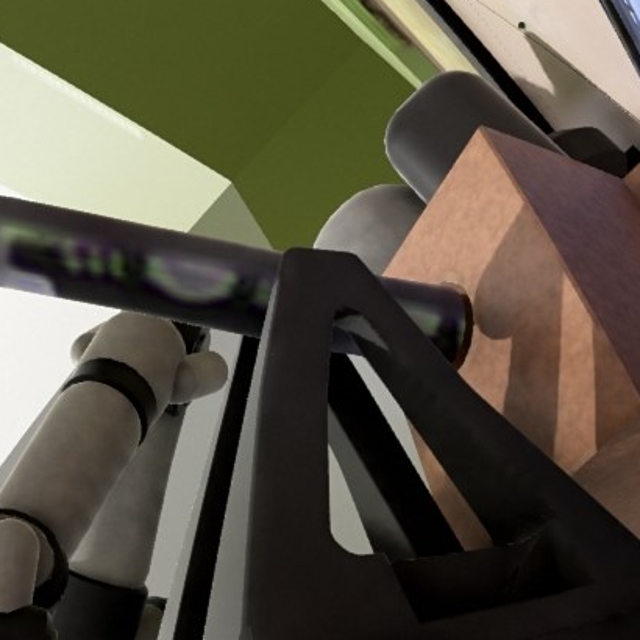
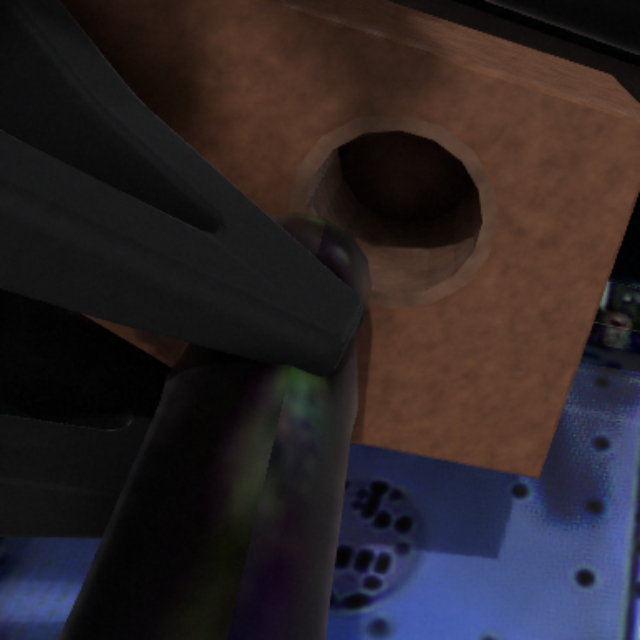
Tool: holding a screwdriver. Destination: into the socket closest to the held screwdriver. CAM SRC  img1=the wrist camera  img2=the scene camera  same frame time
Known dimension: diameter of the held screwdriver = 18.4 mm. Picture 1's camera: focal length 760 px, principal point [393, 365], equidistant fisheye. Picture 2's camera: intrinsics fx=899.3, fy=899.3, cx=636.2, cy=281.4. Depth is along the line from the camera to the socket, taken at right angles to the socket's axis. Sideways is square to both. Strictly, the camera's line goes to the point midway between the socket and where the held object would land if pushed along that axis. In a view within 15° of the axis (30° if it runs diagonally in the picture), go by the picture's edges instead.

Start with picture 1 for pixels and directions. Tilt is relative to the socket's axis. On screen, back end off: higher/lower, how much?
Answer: Higher, 2°
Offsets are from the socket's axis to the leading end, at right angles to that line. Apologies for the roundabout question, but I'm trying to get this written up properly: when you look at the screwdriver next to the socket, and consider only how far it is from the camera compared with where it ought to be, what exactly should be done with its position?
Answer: Move it farther from the camera
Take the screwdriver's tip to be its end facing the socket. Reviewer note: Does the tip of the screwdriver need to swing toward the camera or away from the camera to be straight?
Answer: The tip needs to swing 3° away from the camera.
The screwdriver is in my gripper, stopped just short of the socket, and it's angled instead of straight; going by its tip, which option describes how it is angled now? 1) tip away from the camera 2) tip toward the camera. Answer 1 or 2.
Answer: 2
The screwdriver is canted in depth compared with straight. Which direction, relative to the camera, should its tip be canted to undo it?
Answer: Away from the camera
